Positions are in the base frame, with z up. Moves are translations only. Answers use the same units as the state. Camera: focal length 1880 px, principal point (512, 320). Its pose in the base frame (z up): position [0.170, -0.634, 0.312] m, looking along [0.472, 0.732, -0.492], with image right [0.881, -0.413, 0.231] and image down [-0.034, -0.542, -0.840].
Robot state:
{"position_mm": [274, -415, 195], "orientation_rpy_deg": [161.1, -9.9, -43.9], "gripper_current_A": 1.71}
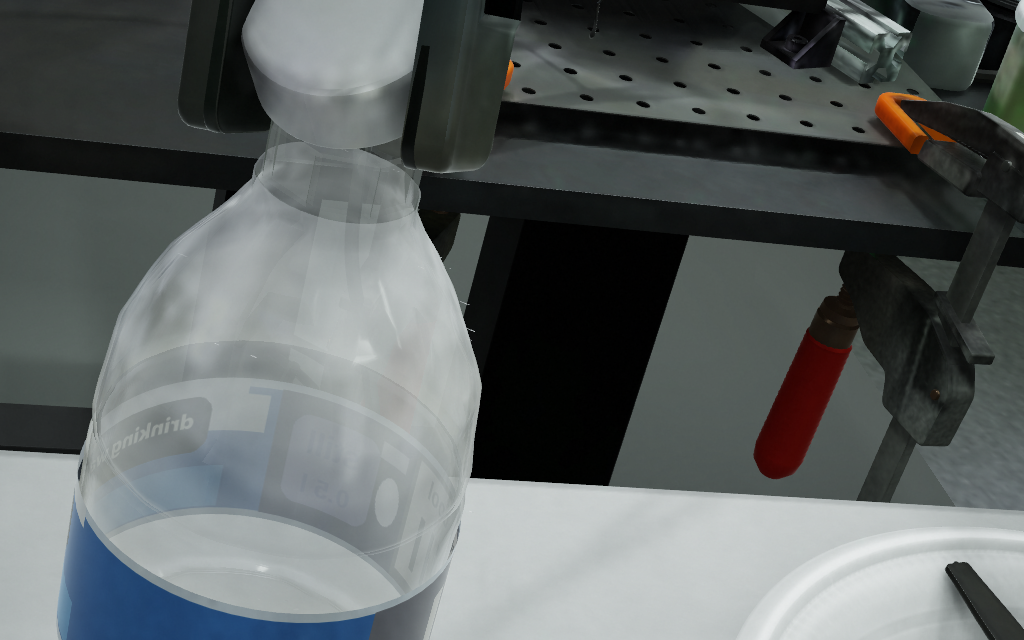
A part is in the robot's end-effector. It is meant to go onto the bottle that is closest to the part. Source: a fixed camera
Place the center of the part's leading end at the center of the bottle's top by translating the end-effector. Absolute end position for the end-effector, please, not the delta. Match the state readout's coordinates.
[274, -415, 186]
